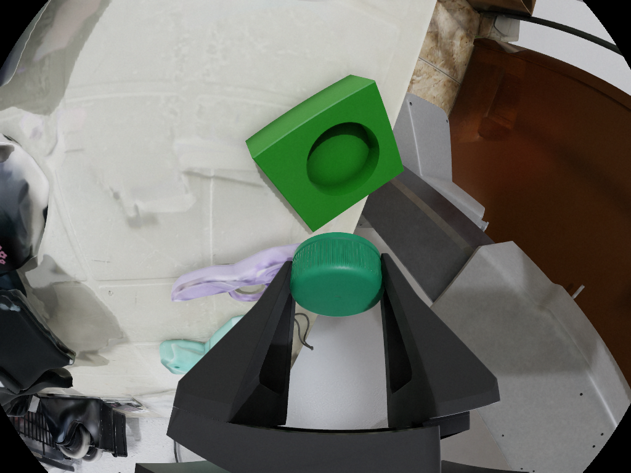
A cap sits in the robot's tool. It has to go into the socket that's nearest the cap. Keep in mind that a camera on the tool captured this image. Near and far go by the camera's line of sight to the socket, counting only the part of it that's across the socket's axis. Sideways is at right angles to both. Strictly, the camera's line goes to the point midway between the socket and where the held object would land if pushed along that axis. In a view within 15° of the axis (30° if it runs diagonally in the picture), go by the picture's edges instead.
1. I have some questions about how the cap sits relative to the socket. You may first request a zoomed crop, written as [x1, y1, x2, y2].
[130, 110, 400, 380]
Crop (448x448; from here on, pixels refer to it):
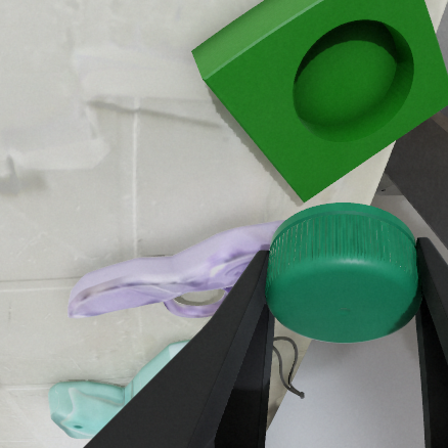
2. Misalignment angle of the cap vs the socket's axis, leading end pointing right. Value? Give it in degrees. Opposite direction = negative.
21
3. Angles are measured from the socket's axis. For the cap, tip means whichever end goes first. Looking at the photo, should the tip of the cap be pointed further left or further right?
It should be pointed further left.
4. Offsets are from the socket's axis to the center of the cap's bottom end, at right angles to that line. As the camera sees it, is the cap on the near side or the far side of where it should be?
the far side
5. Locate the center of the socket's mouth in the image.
(357, 84)
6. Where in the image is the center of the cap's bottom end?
(343, 256)
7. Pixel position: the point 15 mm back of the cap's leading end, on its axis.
(342, 299)
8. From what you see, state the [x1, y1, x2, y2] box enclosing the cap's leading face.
[269, 202, 416, 296]
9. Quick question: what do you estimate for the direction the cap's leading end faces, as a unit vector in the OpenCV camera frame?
[0.06, -0.70, 0.71]
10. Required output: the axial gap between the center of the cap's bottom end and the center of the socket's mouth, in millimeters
41.4 mm
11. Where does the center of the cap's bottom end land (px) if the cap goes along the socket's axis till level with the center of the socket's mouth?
(294, 174)
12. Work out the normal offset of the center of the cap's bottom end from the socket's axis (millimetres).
39.1 mm
